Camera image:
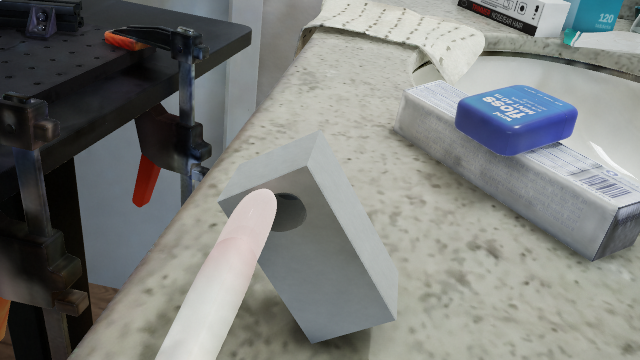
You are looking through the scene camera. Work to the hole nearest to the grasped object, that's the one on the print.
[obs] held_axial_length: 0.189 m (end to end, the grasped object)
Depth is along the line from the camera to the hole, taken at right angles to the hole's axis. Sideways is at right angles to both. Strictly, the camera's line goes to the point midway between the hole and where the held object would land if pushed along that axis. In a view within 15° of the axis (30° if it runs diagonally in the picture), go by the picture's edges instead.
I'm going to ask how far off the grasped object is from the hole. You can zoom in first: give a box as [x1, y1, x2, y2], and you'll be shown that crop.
[180, 110, 370, 300]
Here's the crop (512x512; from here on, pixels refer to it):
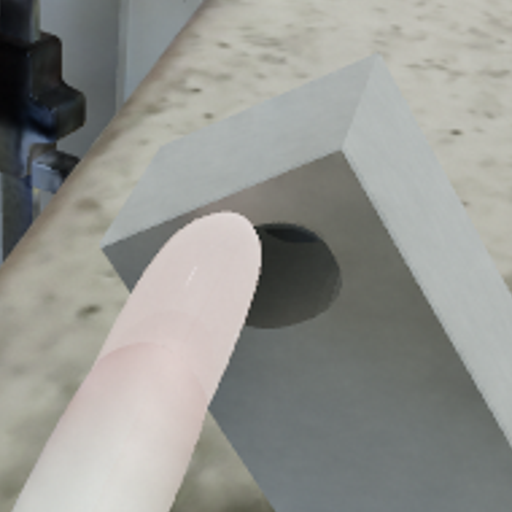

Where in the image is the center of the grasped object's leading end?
(223, 232)

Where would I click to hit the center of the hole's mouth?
(272, 276)

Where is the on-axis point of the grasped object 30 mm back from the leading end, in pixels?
(139, 407)

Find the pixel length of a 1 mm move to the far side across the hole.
7.8

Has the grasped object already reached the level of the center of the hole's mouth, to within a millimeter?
Yes

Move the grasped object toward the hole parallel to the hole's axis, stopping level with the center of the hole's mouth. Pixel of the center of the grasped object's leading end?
(224, 231)

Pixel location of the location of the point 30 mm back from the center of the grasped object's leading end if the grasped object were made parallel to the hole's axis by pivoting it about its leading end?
(140, 403)

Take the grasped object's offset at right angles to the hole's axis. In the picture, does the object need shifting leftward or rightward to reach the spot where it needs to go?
It needs shifting rightward.

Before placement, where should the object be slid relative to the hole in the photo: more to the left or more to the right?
It should be slid more to the right.

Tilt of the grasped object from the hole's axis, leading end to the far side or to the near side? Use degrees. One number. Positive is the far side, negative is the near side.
-1

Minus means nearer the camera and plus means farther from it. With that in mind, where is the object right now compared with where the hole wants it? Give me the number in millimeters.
-3 mm

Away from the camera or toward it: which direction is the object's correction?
Away from the camera.
